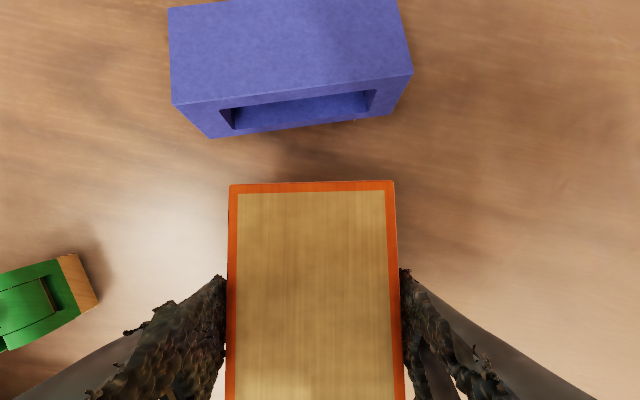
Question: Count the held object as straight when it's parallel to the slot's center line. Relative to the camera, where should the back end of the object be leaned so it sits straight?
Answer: Toward the camera
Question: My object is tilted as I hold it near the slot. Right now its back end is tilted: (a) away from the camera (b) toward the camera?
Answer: a
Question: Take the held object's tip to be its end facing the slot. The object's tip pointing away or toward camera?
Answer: toward
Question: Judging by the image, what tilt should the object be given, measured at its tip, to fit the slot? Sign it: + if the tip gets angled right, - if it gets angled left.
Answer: -7.3°
